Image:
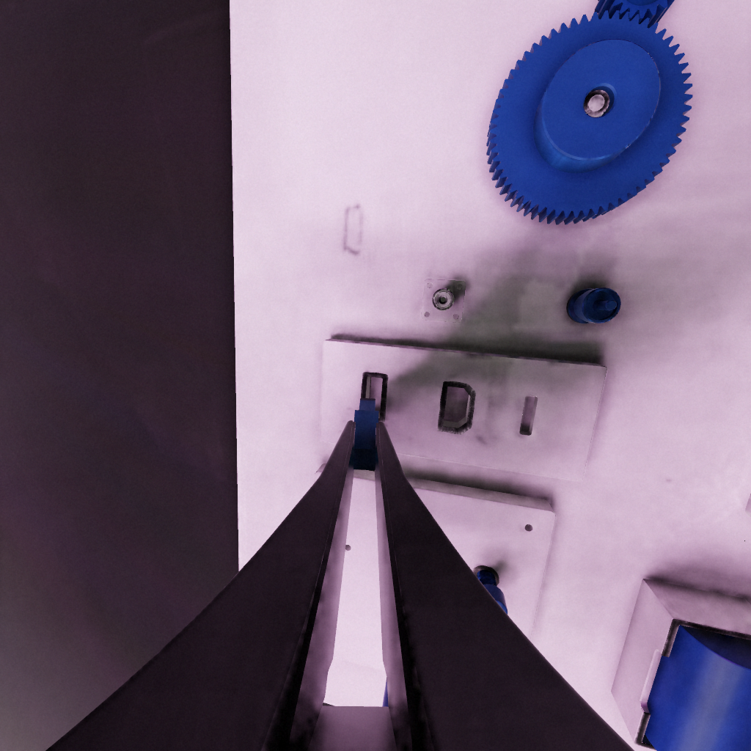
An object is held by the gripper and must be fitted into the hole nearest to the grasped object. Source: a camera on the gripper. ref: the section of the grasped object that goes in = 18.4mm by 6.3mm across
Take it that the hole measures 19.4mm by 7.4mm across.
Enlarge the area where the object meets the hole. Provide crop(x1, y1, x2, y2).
crop(270, 350, 390, 470)
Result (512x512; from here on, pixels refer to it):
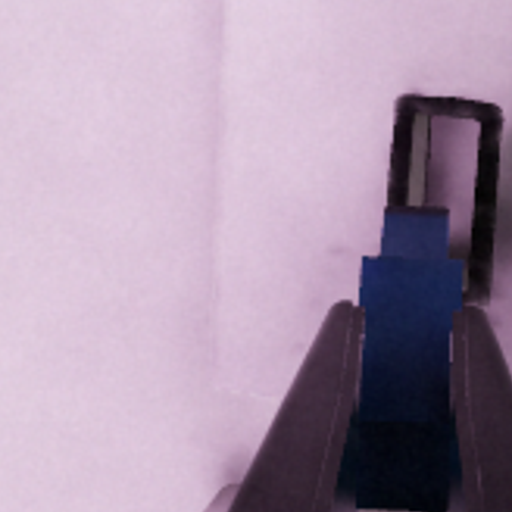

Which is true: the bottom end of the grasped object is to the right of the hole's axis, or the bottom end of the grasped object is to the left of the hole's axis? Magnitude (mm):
left, 0.5 mm

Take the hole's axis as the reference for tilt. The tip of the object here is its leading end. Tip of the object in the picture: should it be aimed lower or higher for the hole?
lower

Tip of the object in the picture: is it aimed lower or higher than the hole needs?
higher

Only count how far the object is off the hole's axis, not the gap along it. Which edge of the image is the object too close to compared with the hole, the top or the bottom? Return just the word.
bottom

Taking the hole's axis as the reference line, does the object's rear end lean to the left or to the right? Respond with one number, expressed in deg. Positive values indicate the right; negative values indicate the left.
9.9

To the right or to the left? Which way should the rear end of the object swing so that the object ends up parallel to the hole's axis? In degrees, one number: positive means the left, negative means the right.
9.9
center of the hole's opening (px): (440, 204)
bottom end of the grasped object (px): (415, 284)
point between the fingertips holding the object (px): (401, 324)
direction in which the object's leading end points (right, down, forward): [0.02, -0.46, 0.89]
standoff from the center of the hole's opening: 9.8 mm
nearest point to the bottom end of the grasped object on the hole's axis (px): (420, 229)
